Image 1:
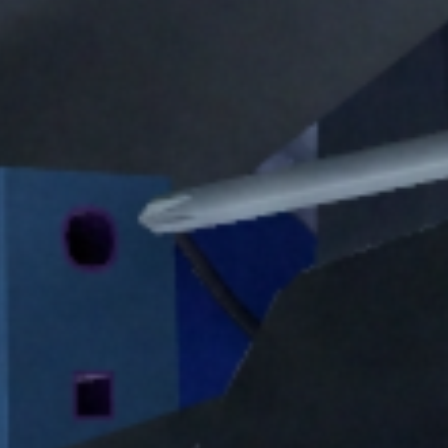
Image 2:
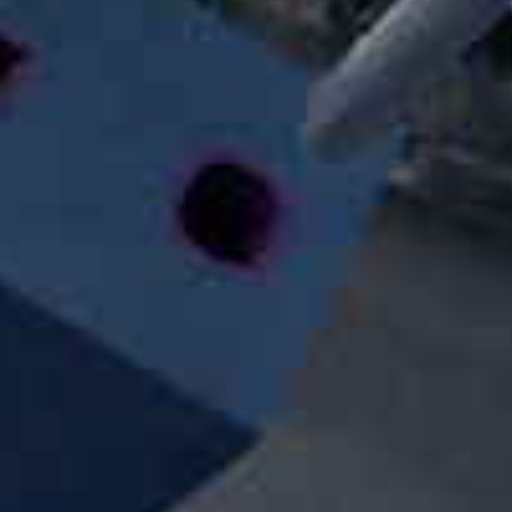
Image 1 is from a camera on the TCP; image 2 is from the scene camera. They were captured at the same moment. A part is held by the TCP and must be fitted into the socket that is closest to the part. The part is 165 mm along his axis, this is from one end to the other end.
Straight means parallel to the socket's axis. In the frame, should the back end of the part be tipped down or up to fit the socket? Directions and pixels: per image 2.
down
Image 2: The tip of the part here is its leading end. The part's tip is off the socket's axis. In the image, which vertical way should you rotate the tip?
Up
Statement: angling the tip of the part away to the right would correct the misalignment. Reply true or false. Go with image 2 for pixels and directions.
false
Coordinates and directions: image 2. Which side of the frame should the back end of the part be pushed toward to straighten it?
Right
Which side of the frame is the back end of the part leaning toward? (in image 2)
Left
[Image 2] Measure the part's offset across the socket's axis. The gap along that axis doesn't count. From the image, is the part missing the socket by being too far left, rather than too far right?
No
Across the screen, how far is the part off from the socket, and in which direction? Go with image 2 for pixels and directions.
0.6 mm to the right
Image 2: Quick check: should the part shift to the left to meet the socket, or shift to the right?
It should shift to the left.
